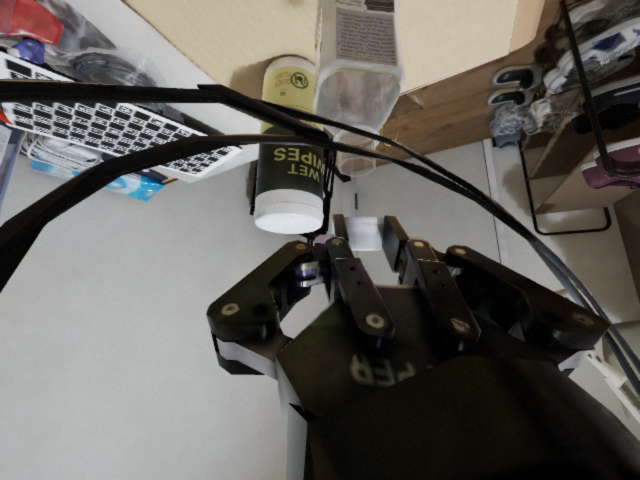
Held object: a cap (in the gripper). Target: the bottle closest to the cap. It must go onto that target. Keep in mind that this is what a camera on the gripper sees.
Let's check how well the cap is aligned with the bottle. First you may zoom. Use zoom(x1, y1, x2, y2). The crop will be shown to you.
zoom(270, 140, 430, 300)
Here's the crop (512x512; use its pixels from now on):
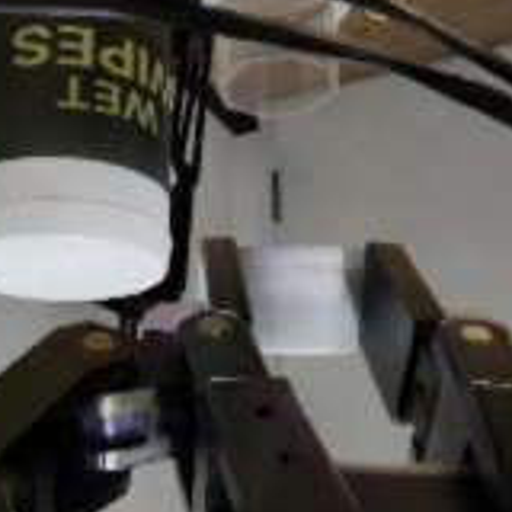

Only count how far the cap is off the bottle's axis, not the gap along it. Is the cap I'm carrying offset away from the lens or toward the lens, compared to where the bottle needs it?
It's offset away from the lens.

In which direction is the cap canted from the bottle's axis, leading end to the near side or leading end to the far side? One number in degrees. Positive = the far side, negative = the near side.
-13.8

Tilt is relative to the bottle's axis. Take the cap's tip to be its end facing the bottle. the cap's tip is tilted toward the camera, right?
yes

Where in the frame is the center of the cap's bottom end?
[289, 251]

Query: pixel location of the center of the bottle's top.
[278, 88]

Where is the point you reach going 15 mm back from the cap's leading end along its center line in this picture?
[289, 319]

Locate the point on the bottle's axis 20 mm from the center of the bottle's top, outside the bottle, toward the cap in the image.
[280, 175]

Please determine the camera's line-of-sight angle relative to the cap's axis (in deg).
85.8

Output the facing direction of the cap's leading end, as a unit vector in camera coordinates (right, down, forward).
[0.01, -1.00, -0.01]

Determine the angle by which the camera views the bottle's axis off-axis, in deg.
60.7

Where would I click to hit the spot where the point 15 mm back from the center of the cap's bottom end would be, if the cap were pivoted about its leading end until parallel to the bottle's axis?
[291, 317]

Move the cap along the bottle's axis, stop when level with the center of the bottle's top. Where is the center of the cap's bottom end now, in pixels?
[286, 117]
